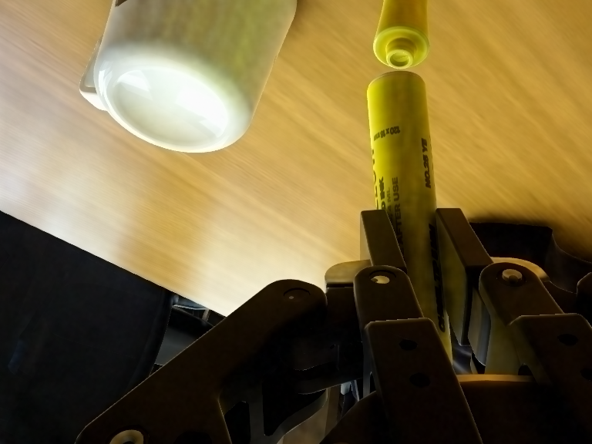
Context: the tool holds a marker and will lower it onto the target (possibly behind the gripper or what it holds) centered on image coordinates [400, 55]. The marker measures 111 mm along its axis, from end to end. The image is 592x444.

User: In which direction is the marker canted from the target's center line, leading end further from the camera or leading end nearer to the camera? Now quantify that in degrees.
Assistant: nearer, 11°
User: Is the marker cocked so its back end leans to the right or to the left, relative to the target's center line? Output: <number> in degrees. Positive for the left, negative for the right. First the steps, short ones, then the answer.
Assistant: Leading end at (395, 85)
50 mm back along its center line: (408, 236)
If it were straight, that would be at (382, 220)
The difference has a component of 28.5 px to the right
At about 3.61 px/mm, that's 28.5 / 3.61 = 7.9 mm
Its back end leans asin(7.9 / 50) = 9° that way, so its leading end points to the left
=> -9
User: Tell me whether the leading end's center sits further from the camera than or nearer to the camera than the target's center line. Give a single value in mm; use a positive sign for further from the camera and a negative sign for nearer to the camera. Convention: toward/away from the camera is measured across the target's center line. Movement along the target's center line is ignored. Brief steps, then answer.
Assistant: Leading end at (395, 85), target at (400, 55)
Gap along the axis ≈ 15.3 mm
Pushed straight on, it lands at (399, 51)
Its miss has a component of 4.3 px nearer to the camera
Scale that way ≈ 2.3 px/mm
Offset = 4.3 / 2.3 = 1.9 mm
=> -1.9
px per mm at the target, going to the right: 3.1
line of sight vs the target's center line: 44°
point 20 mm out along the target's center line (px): (395, 101)
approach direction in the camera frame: [0.16, -0.85, 0.50]
